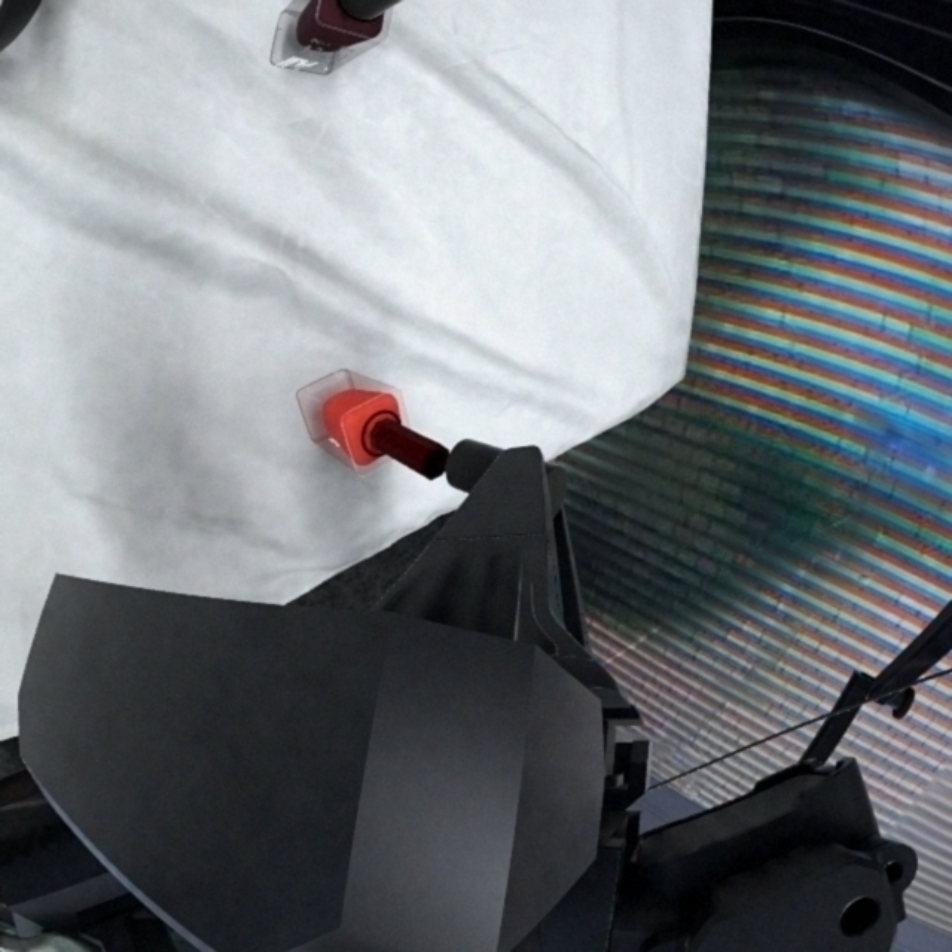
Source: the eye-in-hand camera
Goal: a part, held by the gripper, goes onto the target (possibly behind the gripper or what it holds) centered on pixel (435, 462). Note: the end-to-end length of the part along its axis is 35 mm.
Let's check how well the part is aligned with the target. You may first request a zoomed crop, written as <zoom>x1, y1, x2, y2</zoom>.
<zoom>400, 370, 590, 560</zoom>
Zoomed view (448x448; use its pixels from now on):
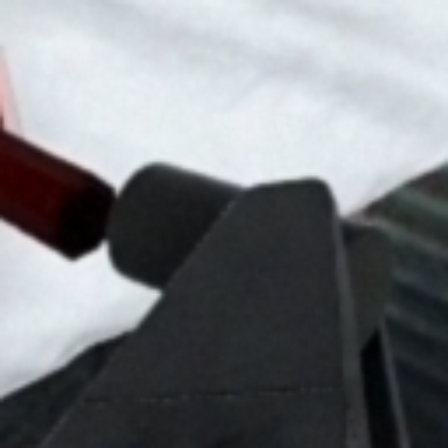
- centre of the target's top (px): (83, 218)
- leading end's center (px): (147, 221)
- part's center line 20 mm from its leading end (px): (263, 261)
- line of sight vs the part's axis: 52°
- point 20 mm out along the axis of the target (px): (182, 271)
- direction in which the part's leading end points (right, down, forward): [-0.76, -0.27, 0.59]
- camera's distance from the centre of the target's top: 15.7 cm
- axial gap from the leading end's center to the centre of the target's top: 6 mm
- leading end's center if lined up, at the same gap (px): (112, 234)
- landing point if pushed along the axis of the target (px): (117, 206)
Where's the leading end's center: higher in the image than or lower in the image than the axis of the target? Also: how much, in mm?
4 mm higher
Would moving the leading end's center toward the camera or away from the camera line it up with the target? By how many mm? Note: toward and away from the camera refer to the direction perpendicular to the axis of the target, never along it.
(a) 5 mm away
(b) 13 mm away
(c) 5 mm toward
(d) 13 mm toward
c
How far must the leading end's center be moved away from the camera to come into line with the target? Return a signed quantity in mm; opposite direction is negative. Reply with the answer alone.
-5
